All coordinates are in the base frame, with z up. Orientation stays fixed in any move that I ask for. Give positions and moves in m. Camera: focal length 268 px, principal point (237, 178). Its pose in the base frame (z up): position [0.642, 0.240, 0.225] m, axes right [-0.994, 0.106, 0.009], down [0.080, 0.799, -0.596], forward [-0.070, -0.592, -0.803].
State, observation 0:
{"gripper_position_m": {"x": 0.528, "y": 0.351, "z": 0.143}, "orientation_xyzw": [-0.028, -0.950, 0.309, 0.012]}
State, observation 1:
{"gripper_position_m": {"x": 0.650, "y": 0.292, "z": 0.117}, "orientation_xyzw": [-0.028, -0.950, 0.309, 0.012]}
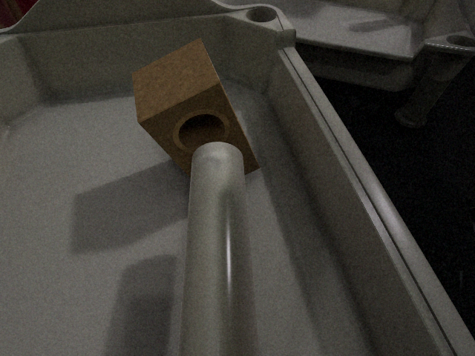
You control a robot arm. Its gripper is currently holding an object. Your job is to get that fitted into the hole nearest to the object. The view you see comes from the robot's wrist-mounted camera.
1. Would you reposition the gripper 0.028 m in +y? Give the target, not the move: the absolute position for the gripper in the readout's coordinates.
{"x": 0.650, "y": 0.320, "z": 0.117}

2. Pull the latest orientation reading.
[-0.028, -0.950, 0.309, 0.012]

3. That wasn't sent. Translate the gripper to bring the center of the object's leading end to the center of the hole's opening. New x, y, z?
{"x": 0.658, "y": 0.269, "z": 0.115}
